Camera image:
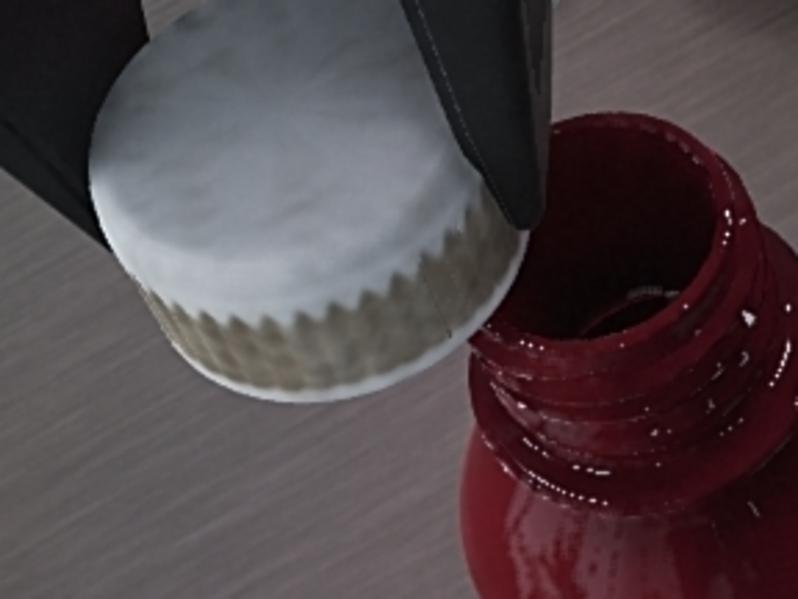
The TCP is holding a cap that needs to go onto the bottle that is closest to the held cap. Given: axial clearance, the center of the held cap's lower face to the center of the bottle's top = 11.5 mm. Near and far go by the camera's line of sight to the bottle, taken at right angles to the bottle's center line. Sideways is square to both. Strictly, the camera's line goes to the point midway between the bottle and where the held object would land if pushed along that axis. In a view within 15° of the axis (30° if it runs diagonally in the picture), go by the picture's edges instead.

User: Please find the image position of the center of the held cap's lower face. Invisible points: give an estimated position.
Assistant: (341, 239)
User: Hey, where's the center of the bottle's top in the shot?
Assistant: (588, 227)
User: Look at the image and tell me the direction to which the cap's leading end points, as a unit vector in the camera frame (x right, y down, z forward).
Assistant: [0.17, 0.53, 0.83]
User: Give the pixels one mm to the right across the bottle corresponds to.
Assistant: 12.1
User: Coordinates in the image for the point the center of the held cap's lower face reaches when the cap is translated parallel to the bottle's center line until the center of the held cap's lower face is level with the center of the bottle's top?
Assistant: (391, 315)
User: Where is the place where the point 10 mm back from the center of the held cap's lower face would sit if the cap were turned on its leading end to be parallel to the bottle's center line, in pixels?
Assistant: (290, 164)
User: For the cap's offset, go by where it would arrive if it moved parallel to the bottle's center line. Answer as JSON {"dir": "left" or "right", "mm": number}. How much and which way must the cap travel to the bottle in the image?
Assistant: {"dir": "right", "mm": 17.8}
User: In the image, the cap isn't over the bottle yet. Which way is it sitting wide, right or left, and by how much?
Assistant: Left, 17.8 mm
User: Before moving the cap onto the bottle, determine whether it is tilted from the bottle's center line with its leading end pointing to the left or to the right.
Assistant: left
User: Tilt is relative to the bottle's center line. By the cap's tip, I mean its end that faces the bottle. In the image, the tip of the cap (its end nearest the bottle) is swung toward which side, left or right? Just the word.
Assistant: left
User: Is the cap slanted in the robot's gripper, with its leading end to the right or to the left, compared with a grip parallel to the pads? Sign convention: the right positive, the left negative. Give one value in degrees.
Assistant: -1
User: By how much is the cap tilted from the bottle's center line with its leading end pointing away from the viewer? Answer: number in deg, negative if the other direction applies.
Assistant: -1
